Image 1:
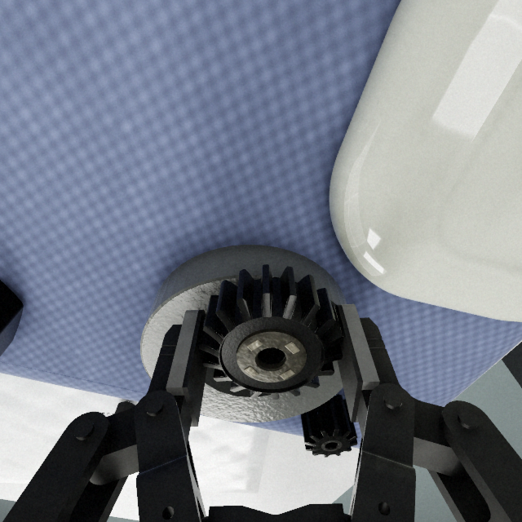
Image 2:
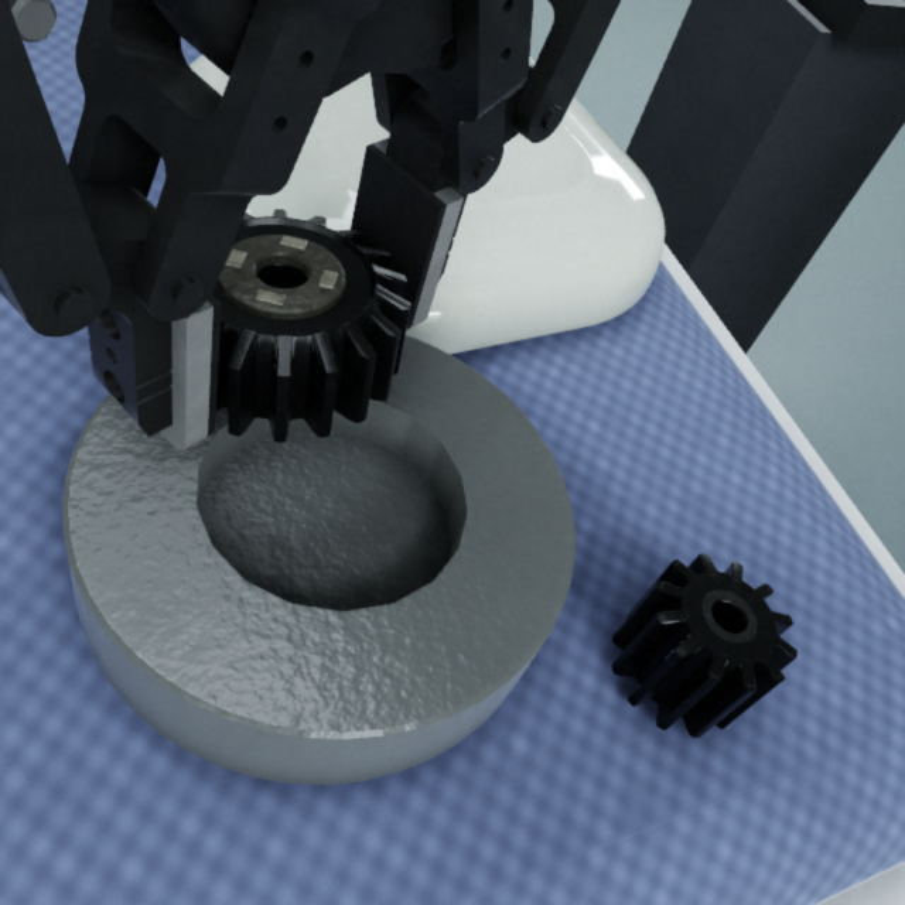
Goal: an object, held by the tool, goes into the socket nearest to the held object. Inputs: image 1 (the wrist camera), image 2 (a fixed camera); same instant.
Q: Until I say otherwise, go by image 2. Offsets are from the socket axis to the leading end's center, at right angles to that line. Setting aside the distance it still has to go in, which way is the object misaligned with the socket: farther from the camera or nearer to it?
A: Farther
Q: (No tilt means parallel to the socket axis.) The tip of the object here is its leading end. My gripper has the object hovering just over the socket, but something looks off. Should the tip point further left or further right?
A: Further left.
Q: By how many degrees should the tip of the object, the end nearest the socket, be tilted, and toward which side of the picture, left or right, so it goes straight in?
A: 3° to the left
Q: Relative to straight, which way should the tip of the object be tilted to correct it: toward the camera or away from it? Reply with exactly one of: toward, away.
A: away
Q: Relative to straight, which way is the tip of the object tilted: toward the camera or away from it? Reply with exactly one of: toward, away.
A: toward
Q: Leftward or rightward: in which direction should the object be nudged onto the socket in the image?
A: Rightward
